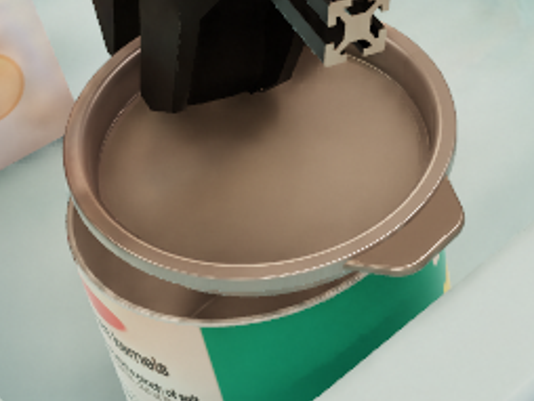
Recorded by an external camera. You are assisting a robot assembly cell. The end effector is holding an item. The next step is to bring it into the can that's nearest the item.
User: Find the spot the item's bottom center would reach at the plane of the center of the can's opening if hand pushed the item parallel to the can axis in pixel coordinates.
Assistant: (268, 179)
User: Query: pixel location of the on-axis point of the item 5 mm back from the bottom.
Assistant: (261, 140)
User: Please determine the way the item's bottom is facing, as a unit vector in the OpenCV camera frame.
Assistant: [0.05, 0.76, 0.64]
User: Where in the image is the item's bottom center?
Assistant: (264, 162)
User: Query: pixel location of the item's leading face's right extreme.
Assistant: (427, 128)
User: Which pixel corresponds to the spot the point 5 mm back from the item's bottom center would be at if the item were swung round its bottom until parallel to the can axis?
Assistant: (258, 140)
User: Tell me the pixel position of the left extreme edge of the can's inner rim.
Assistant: (72, 227)
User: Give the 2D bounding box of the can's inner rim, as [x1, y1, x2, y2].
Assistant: [73, 66, 422, 317]
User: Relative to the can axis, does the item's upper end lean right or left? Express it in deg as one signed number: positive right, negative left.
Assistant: 5
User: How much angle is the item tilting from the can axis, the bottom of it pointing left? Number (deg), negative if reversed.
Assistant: 5
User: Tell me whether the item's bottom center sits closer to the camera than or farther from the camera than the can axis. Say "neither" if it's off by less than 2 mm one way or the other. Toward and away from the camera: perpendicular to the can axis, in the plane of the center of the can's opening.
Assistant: neither
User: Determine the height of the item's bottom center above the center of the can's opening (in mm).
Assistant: 3.7 mm
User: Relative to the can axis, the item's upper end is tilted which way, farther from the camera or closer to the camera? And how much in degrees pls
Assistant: closer, 4°
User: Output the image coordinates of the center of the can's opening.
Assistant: (247, 180)
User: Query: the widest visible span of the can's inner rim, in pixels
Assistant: 356 px
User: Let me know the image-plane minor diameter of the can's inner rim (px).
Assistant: 240 px
